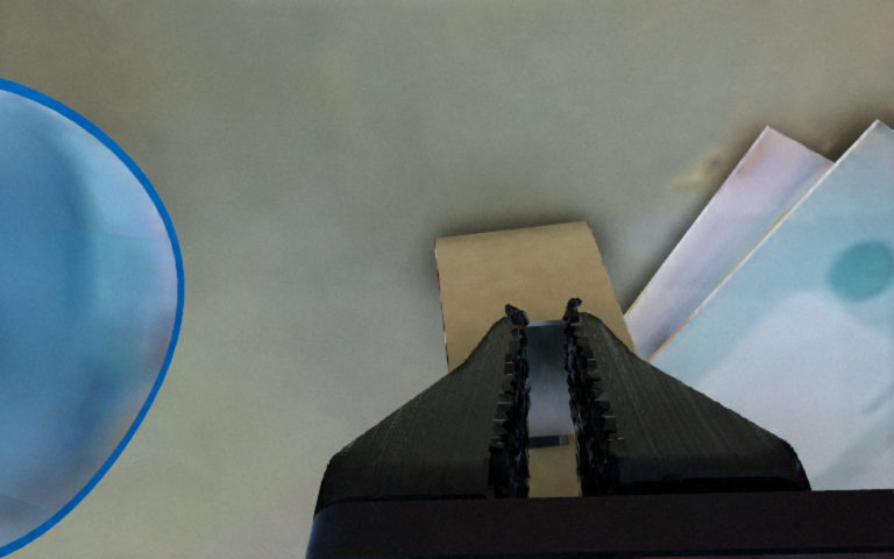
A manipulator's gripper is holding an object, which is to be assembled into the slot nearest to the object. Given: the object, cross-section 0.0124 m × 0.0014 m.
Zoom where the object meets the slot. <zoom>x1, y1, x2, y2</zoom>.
<zoom>460, 240, 730, 510</zoom>
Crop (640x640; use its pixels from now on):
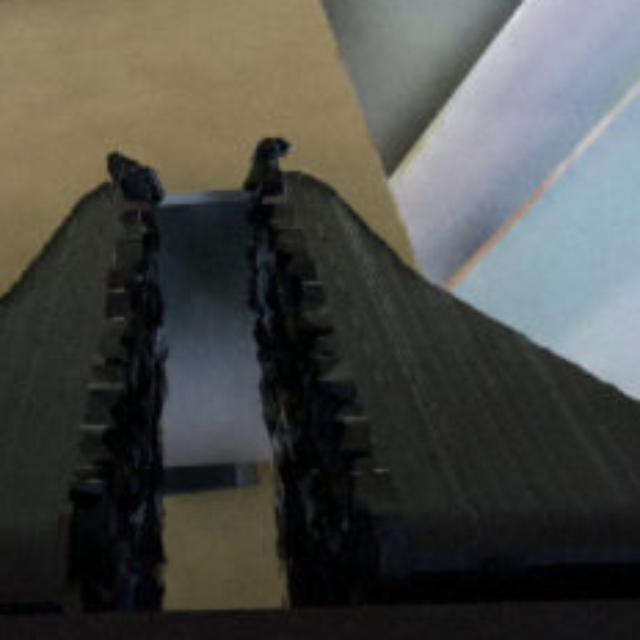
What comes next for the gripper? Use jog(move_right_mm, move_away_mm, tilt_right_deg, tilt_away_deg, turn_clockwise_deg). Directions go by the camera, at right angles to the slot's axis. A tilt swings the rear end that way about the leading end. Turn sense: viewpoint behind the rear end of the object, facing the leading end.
jog(-5.4, 0.2, 0, 7, -4)
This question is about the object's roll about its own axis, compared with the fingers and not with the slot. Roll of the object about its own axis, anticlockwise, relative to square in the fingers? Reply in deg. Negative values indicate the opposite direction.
2
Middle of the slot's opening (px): x=157, y=480
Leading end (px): x=217, y=459
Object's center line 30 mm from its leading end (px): x=205, y=206
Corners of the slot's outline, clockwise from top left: x=73, y=476, x=236, y=457, x=242, y=484, x=77, y=503
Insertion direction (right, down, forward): [0.09, 0.83, 0.54]
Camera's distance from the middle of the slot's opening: 21.3 cm
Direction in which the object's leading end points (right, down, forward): [0.10, 0.76, 0.64]
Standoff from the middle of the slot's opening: 2.4 mm
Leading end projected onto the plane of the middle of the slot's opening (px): x=218, y=479
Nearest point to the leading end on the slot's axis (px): x=156, y=460
